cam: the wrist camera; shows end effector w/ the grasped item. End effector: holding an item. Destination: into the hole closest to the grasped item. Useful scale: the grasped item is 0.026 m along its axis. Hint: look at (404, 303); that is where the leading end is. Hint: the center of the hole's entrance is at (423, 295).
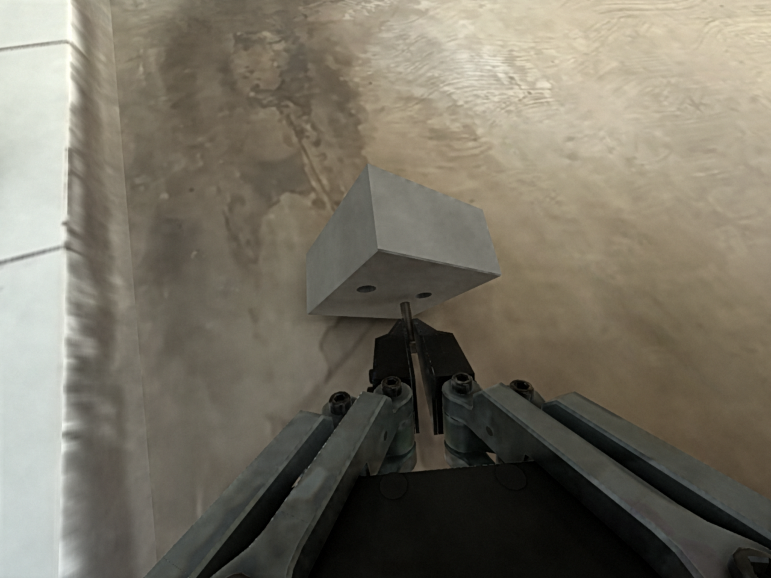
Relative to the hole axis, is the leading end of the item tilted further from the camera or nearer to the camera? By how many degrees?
Nearer, 1°
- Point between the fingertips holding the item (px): (407, 322)
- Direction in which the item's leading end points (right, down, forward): [-0.12, -0.93, 0.34]
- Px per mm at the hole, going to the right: 1.9
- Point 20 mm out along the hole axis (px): (429, 332)
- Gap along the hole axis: 3 mm
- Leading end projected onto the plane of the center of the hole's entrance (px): (403, 297)
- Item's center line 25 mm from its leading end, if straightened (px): (412, 351)
